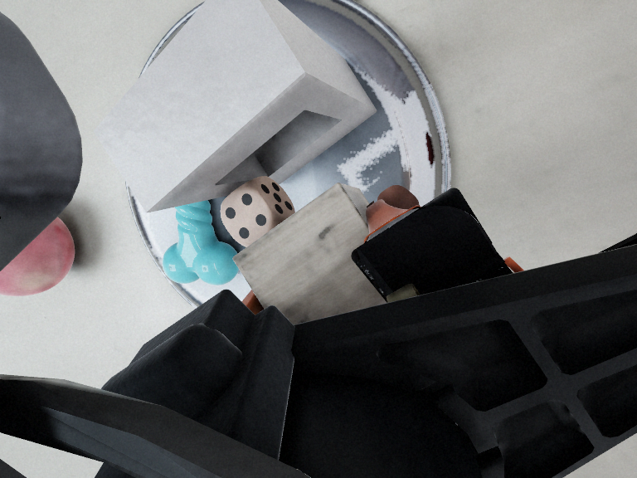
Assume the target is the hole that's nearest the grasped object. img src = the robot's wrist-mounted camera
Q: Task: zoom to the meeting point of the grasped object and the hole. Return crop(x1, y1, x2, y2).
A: crop(70, 0, 460, 390)
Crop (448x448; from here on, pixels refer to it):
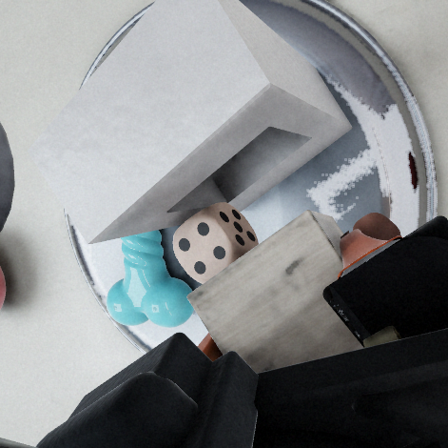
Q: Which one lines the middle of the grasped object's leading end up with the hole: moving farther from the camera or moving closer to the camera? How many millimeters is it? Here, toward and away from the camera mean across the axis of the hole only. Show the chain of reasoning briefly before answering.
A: Leading end at x=266, y=251, hole at x=244, y=172
Gap along the axis ≈ 32.3 mm
Pushed straight in, it lands at x=218, y=174
Its miss has a component of 12.5 px closer to the camera
Scale that way ≈ 0.67 px/mm
Offset = 12.5 / 0.67 = 18.7 mm
Answer: Farther, 18.7 mm
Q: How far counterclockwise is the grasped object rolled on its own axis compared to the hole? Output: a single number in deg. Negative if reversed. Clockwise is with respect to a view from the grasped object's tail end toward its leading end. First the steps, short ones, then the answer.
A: Across its leading end, its midline runs from x=216, y=286 to x=321, y=212
Matched to the hole, that would run from x=220, y=285 to x=319, y=212
So it's rolled about 9° clockwise
Answer: -9
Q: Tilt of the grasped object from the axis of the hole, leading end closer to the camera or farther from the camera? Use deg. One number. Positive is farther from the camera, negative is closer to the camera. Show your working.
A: If it were straight, the grasped object would be seen about 87° from end-on
It's seen about 83° from end-on
Its tail end leans 87 - 83 = 4° closer to the camera, so its leading end points farther from the camera
Answer: +4
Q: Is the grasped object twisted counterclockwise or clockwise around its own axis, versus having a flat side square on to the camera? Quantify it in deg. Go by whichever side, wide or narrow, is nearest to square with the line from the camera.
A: Counterclockwise, 16 deg
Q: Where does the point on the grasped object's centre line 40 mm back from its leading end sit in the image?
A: x=328, y=345
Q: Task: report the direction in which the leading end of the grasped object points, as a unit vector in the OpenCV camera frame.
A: [-0.54, -0.84, 0.06]
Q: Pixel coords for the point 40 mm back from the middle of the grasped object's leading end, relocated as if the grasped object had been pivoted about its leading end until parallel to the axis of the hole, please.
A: x=326, y=344
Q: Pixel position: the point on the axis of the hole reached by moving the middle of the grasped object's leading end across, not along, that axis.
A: x=287, y=240
